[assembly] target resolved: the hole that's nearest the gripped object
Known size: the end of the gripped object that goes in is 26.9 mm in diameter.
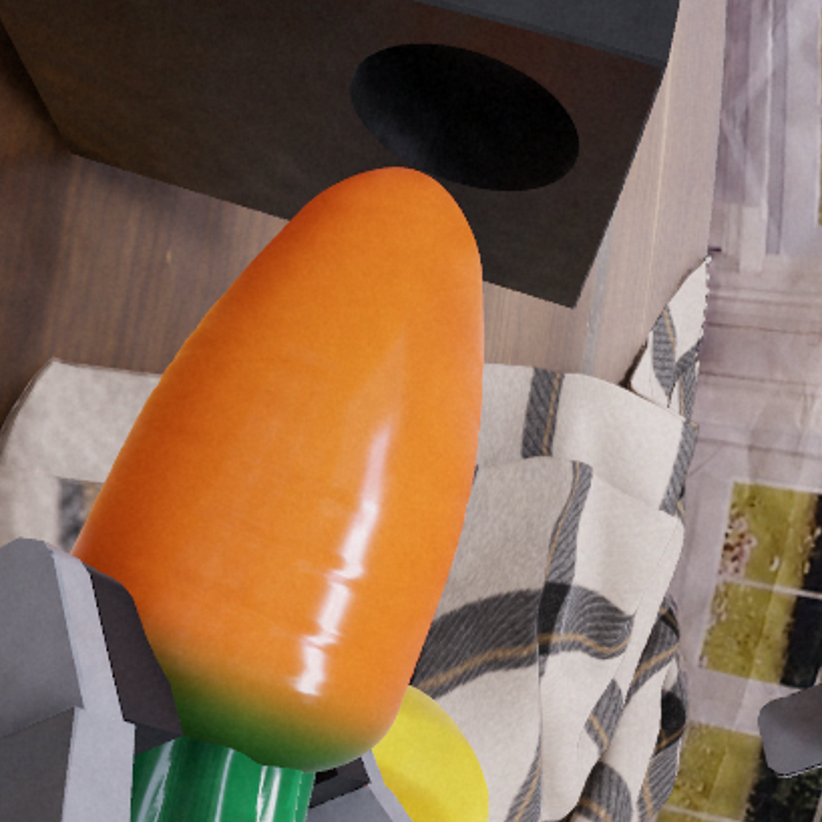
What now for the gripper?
Shift the gripped object 3.1 mm right and 3.0 mm toward the camera. Then guide it straight in.

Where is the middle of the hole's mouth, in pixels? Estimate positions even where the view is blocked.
(462, 123)

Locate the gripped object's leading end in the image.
(416, 178)

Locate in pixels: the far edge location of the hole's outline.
(440, 178)

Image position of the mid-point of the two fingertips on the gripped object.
(160, 637)

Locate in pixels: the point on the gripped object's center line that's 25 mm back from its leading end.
(349, 350)

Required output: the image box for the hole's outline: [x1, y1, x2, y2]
[350, 44, 578, 191]

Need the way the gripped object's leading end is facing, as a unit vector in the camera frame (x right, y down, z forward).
[0.38, -0.83, 0.40]

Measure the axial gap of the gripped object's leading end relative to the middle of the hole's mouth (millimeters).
8.4

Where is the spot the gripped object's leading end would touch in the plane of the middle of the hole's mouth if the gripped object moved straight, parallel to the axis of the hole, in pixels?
(436, 126)

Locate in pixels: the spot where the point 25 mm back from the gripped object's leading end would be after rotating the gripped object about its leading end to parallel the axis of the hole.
(348, 350)
